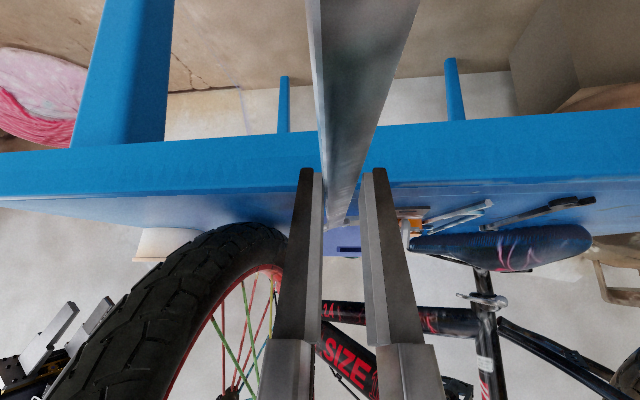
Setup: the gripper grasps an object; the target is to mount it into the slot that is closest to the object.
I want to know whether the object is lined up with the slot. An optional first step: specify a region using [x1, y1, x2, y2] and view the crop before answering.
[290, 190, 390, 290]
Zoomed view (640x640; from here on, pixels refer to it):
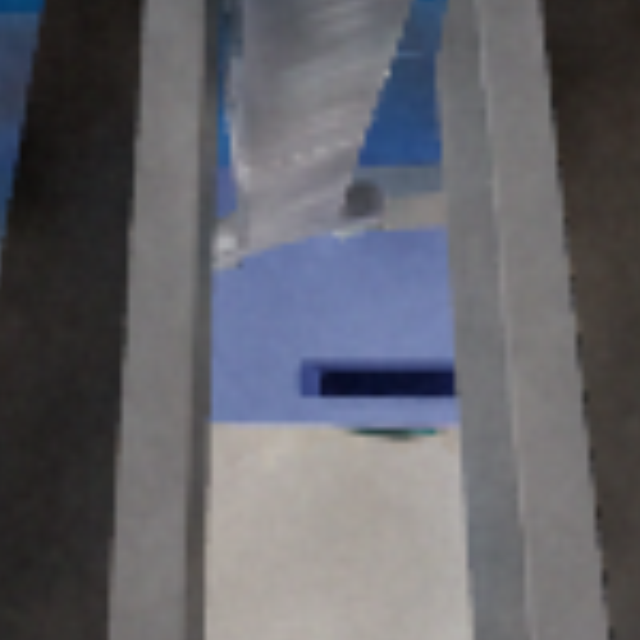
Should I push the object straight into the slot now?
Not yet. Swing the object's back end 8° left, pivoting on its leading end. Twist it 16° clockwise, as seen from its back end. Move the object 11.4 mm right and 18.2 mm toward the bottom of the picture. Then push it straight in.
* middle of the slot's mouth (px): [385, 379]
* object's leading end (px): [284, 237]
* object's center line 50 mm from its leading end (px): [291, 189]
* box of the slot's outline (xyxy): [297, 360, 475, 397]
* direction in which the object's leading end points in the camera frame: [0.04, 0.22, 0.98]
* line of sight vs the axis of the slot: 4°
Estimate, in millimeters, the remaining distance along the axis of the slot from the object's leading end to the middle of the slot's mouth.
Hard to tell when looking along the axis: about 32 to 60 mm. A look from the side would settle it.
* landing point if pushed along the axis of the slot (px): [315, 271]
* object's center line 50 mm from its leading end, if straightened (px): [232, 181]
